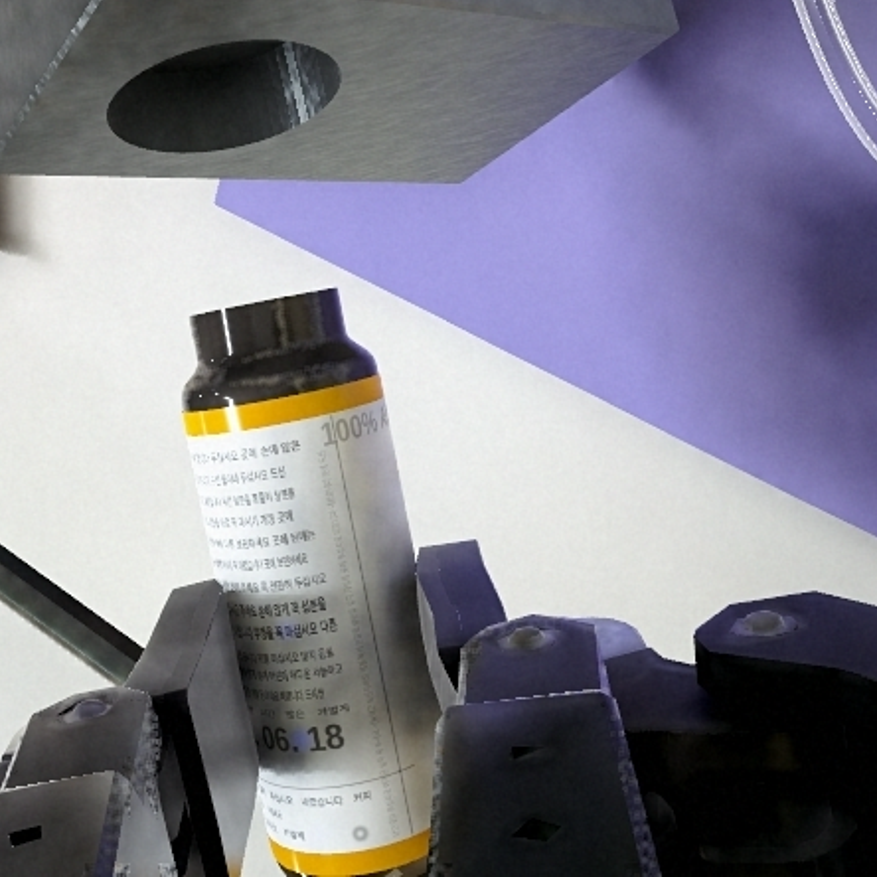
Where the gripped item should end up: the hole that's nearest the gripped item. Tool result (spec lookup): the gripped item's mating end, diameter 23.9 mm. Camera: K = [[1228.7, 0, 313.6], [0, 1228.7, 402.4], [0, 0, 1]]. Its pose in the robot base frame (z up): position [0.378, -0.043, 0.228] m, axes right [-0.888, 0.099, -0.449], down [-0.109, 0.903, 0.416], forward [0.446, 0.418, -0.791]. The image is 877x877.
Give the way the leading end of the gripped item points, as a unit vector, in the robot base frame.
[0.24, -0.93, -0.26]
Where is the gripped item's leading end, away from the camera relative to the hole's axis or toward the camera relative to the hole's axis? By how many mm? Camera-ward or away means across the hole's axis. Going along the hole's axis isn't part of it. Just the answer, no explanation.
away, 13 mm
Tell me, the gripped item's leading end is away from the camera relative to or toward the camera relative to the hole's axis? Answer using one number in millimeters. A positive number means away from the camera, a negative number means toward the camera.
+13
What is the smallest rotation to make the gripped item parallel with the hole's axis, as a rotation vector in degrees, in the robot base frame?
[12, 1, 9]
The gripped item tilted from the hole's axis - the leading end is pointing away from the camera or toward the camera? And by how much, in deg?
toward, 15 deg
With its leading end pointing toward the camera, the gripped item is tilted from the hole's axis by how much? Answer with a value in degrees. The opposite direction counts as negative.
+15
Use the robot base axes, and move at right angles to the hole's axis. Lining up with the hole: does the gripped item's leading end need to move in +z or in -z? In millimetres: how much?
+z, 9 mm
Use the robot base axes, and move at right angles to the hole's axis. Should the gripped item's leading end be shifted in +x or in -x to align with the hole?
-x
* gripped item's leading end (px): [263, 302]
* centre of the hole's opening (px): [225, 101]
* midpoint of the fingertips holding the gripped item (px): [334, 640]
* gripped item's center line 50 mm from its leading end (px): [342, 704]
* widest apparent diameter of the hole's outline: 238 px
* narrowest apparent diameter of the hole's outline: 104 px
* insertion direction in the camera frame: [-0.21, -0.96, 0.19]
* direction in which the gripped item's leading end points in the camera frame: [-0.19, -0.98, -0.07]
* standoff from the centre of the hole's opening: 20 mm
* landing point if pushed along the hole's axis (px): [230, 147]
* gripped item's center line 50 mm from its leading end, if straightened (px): [352, 724]
